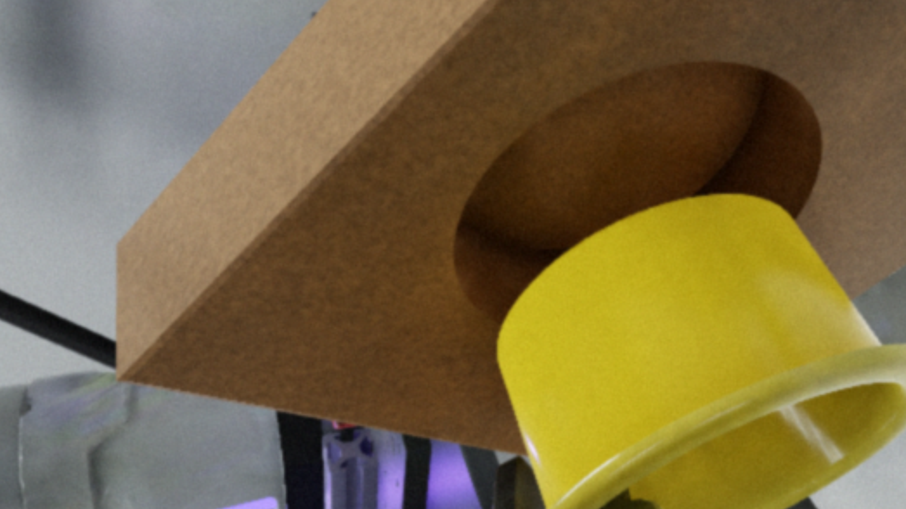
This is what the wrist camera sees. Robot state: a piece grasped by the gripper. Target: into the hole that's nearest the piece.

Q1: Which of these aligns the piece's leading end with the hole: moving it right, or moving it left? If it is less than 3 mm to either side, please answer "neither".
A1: Right
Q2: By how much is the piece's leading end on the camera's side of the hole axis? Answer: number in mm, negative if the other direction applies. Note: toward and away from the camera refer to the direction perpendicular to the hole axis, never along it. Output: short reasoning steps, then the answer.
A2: Leading end at (647, 297), hole at (645, 222)
Gap along the axis ≈ 4.0 mm
Pushed straight in, it lands at (640, 283)
Its miss has a component of 52.7 px away from the camera
Scale that way ≈ 2.67 px/mm
Offset = 52.7 / 2.67 = 19.7 mm
Final answer: -19.7
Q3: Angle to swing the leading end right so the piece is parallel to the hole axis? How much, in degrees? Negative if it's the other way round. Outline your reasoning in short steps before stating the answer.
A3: Leading end at (647, 297)
30 mm back along its center line: (706, 415)
If it were straight, that would be at (700, 414)
The difference has a component of 4.7 px right
At about 5.0 px/mm, that's 4.7 / 5.0 = 0.9 mm
Its back end leans asin(0.9 / 30) = 2° that way, so its leading end points left
Final answer: 2
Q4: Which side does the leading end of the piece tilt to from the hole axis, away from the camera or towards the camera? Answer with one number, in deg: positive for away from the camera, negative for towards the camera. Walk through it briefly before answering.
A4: Leading end at (647, 297)
30 mm back along its center line: (706, 415)
If it were straight, that would be at (700, 414)
The difference has a component of 3.9 px away from the camera
At about 1.91 px/mm, that's 3.9 / 1.91 = 2.0 mm
Its back end leans asin(2.0 / 30) = 4° that way, so its leading end points towards the camera
Final answer: -4
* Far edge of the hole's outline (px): (682, 309)
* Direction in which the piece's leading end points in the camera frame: [-0.38, -0.79, 0.48]
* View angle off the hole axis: 54°
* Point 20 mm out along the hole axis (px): (682, 300)
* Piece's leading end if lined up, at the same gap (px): (652, 237)
